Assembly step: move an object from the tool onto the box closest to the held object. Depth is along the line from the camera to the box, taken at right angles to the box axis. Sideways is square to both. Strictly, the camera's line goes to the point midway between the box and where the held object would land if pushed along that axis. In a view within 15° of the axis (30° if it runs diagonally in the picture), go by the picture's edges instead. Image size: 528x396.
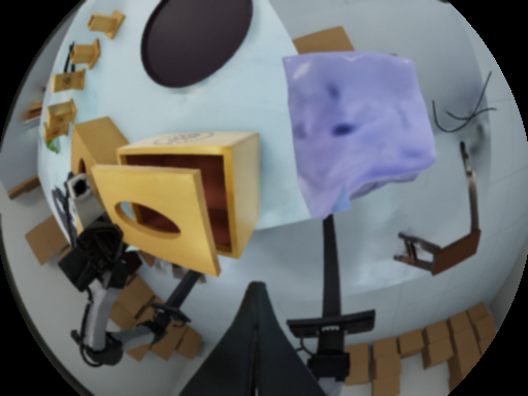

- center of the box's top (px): [166, 201]
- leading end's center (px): [148, 215]
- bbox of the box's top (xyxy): [115, 146, 239, 260]
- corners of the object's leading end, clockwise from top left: [96, 164], [200, 169], [221, 270], [126, 237]
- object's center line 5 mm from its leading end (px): [144, 218]
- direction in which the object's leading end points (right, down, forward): [0.23, -0.50, 0.83]
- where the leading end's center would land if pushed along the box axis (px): [166, 201]
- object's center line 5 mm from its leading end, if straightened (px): [144, 218]
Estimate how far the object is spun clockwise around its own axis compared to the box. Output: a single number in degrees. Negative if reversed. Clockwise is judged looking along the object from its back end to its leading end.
0
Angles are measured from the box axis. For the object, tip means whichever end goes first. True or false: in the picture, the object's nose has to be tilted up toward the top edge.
False
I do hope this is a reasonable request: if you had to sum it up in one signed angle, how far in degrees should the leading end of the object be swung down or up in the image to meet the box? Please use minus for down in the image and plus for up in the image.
-4°
